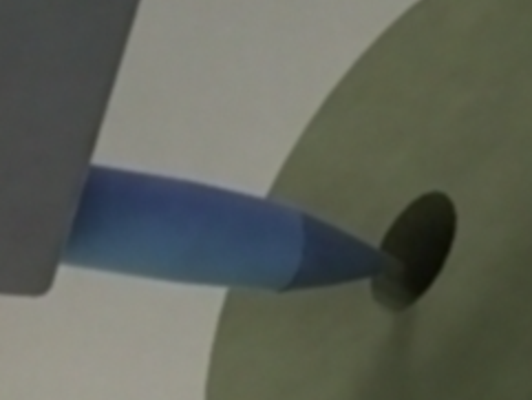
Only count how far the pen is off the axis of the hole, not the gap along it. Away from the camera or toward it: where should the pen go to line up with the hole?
Away from it
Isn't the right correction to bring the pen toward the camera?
No
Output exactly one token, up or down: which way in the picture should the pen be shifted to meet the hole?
up
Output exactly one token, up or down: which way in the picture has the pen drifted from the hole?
down
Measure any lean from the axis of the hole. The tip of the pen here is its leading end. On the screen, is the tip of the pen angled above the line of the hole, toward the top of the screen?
Yes
